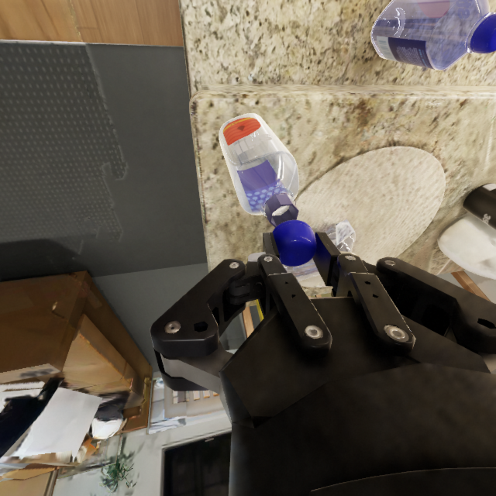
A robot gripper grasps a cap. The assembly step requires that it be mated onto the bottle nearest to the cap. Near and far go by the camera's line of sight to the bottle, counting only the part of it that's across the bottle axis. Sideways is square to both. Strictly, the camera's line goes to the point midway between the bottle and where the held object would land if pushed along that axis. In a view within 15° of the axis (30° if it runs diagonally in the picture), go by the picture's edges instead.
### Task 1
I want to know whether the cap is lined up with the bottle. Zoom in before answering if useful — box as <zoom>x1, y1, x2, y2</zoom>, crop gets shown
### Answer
<zoom>220, 170, 330, 280</zoom>
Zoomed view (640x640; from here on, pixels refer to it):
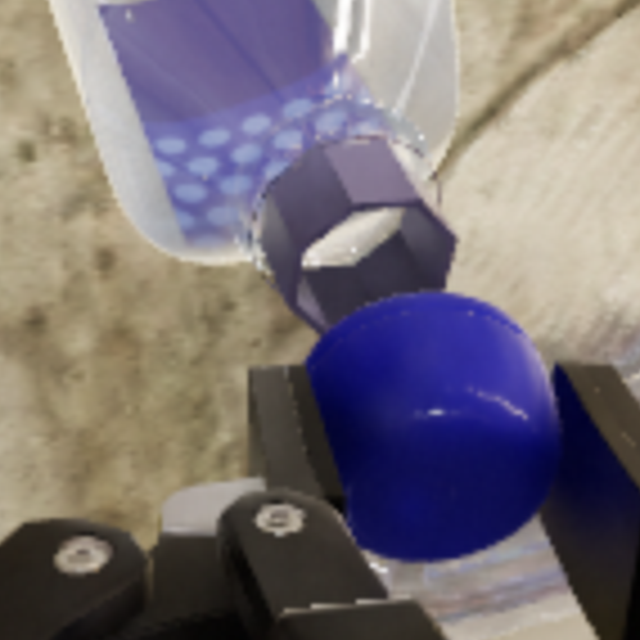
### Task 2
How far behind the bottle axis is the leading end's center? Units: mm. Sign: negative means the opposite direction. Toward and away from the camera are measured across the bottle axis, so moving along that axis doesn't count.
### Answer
-5.8
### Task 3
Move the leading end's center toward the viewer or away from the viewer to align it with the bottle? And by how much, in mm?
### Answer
5.8 mm away
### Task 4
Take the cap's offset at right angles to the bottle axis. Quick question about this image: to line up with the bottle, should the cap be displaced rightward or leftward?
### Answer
It should be displaced rightward.
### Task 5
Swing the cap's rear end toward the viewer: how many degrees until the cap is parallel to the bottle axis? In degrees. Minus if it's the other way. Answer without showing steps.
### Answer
-5
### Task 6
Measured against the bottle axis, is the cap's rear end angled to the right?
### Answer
No
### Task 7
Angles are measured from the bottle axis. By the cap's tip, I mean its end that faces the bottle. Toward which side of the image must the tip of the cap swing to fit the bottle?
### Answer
Left
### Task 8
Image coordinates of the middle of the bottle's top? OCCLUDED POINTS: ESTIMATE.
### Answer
[372, 273]
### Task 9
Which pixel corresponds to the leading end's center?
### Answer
[414, 380]
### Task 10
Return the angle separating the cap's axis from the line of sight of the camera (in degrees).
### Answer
43
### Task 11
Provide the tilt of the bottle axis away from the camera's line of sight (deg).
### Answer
43
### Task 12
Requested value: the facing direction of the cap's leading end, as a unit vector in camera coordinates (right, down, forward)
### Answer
[-0.01, -0.71, 0.71]
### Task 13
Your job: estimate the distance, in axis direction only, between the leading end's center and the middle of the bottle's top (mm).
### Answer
28.2
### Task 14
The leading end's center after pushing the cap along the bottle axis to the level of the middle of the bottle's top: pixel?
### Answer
[348, 252]
